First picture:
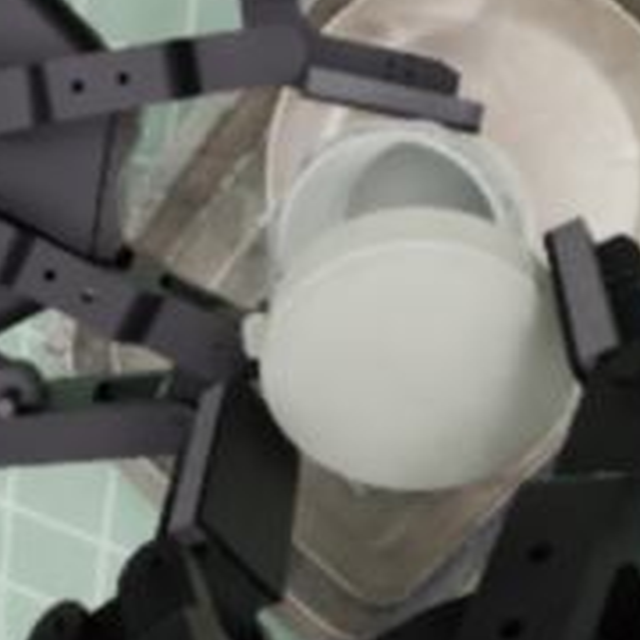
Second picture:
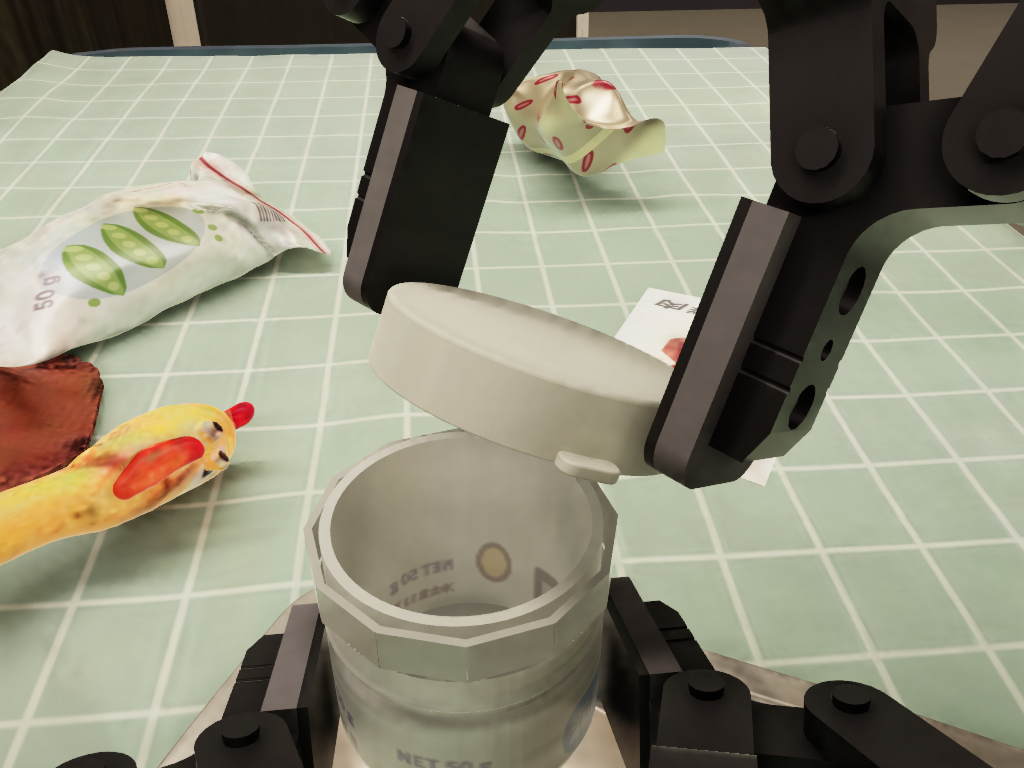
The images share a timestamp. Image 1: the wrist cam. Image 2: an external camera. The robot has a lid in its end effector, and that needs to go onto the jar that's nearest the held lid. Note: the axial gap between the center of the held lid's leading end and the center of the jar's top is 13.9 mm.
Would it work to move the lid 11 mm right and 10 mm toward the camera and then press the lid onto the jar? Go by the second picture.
No. That move goes the wrong way. Tilt the lid's back end 18 degrees left and 20 degrees toward the camera, pivoting on its leading end. Move the lid 11 mm left and 10 mm toward the camera. Then slide it straight on.
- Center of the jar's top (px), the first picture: (389, 251)
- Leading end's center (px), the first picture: (405, 338)
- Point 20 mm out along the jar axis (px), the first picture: (361, 266)
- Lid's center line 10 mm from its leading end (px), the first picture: (405, 373)
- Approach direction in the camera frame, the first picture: [0.23, -0.24, 0.94]
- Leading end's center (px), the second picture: (528, 407)
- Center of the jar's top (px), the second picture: (462, 514)
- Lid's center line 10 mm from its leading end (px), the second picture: (548, 349)
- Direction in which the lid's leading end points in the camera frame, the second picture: [-0.32, 0.92, 0.24]
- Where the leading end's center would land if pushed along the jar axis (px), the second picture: (527, 473)
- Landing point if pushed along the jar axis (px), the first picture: (422, 323)
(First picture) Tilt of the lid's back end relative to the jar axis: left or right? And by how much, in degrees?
Right, 12 degrees
